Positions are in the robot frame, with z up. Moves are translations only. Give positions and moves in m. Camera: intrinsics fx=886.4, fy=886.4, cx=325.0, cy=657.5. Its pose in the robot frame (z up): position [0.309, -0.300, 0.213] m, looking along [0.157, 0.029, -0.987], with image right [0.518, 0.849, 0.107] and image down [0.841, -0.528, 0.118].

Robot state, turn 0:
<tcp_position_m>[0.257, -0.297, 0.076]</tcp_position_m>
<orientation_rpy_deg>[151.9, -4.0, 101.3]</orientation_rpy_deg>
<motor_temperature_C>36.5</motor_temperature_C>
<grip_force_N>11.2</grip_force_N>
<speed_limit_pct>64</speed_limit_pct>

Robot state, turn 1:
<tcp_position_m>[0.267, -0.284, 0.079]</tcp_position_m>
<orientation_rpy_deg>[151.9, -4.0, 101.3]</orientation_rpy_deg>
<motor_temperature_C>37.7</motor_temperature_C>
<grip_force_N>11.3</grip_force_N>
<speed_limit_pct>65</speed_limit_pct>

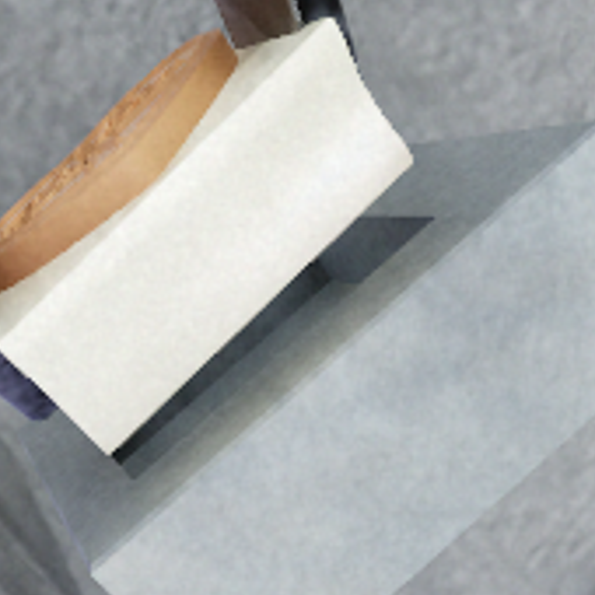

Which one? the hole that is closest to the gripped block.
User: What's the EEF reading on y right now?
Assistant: -0.284
